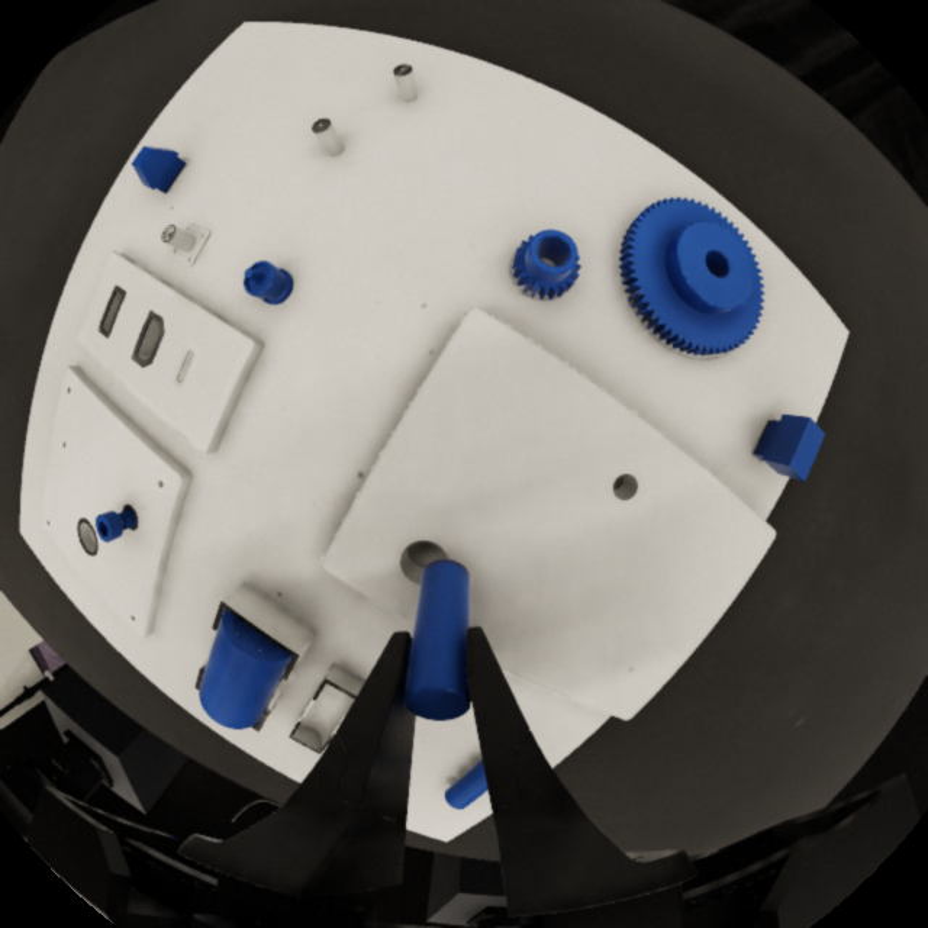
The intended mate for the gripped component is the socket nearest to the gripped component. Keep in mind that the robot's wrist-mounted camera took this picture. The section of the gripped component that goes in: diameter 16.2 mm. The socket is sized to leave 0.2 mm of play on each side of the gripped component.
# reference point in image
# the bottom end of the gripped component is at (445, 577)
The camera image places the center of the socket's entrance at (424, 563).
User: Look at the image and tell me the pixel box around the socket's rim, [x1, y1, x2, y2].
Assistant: [400, 540, 448, 585]
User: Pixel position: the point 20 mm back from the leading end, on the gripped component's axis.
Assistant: (442, 620)
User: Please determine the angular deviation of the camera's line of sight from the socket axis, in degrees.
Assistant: 25 degrees
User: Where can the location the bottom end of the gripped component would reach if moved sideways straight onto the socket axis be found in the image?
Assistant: (422, 569)
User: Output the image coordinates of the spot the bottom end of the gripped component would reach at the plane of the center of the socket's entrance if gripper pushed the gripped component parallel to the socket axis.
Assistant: (446, 571)
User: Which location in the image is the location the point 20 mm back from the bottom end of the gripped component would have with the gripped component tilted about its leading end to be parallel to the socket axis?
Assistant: (440, 606)
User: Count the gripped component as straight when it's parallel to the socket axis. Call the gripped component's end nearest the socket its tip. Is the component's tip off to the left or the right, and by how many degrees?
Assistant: The left, 5°
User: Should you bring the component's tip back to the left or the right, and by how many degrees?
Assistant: The right, 5°
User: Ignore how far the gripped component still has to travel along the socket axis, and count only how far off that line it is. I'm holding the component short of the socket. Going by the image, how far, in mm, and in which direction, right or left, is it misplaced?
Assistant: 8.1 mm, right
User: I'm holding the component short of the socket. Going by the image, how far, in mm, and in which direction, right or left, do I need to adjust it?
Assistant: 8.1 mm, left
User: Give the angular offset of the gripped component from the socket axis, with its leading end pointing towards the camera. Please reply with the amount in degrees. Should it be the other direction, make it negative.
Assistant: 14
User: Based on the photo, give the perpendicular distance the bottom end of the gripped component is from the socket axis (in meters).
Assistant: 0.0082 m
